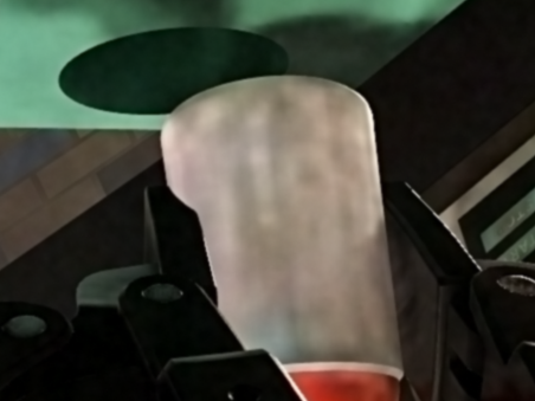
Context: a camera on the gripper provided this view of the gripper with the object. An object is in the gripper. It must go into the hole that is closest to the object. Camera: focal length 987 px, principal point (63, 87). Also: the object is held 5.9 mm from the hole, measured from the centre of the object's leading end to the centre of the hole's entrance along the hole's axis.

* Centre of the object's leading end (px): (263, 117)
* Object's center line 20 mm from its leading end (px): (277, 227)
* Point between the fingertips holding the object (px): (267, 236)
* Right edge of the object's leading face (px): (367, 106)
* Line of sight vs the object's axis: 66°
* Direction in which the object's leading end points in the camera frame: [-0.03, -0.89, 0.45]
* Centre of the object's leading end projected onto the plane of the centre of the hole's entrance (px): (258, 85)
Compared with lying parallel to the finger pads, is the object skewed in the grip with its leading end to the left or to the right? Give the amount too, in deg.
0°
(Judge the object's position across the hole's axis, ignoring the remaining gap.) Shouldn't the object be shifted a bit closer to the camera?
Yes
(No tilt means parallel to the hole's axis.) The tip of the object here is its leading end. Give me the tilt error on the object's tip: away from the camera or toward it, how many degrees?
Away from the camera, 5°
